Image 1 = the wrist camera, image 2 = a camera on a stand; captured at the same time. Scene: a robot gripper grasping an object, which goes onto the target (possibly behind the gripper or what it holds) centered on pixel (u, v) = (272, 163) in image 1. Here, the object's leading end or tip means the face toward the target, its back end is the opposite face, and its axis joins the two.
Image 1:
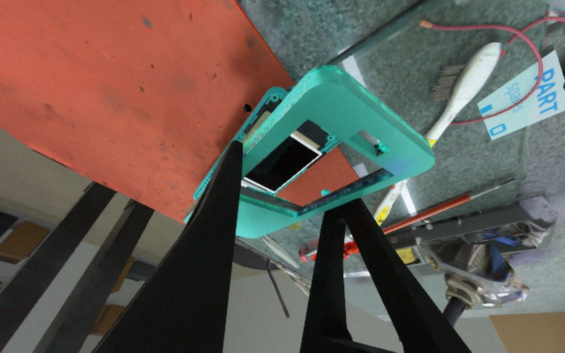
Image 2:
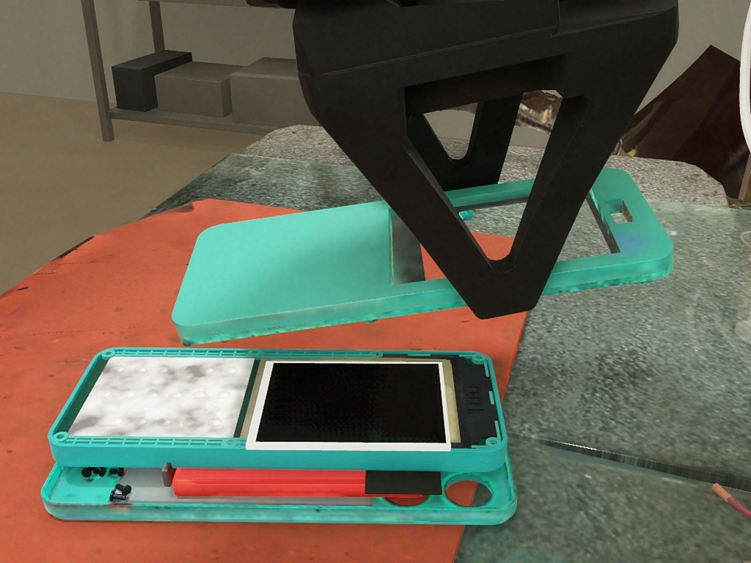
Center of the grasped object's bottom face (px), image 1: [267, 188]
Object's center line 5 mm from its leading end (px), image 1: [266, 197]
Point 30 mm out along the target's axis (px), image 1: [268, 199]
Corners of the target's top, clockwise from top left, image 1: [270, 120], [322, 154], [274, 194], [227, 171]
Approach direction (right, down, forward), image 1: [0.05, -0.74, 0.67]
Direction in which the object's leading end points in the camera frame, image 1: [0.06, -0.85, 0.52]
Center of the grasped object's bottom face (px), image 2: [409, 266]
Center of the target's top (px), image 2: [351, 399]
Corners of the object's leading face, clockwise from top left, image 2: [211, 251], [605, 193], [658, 286], [181, 352]
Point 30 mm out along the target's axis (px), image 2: [349, 307]
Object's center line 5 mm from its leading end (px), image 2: [407, 251]
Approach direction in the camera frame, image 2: [0.00, 0.89, 0.46]
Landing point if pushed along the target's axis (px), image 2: [407, 378]
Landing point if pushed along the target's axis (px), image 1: [272, 141]
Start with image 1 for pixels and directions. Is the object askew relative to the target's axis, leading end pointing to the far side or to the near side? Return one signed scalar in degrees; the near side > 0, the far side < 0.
11
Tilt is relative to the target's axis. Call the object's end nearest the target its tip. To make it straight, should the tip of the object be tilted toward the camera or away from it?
The tip should be tilted 11° away from the camera.
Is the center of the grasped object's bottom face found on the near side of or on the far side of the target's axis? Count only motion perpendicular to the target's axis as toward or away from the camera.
Near side
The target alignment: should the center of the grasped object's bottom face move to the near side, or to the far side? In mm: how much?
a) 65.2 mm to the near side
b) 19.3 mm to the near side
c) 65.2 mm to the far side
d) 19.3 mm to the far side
d
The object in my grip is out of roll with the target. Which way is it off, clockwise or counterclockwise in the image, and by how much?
Counterclockwise, by 2°.
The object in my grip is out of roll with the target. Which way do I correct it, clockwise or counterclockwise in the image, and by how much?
Clockwise, by 2°.
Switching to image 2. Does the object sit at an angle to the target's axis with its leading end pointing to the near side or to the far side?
Far side
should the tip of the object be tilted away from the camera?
no
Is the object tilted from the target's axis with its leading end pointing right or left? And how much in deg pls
Right, 9°
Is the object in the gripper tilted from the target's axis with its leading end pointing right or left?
Right
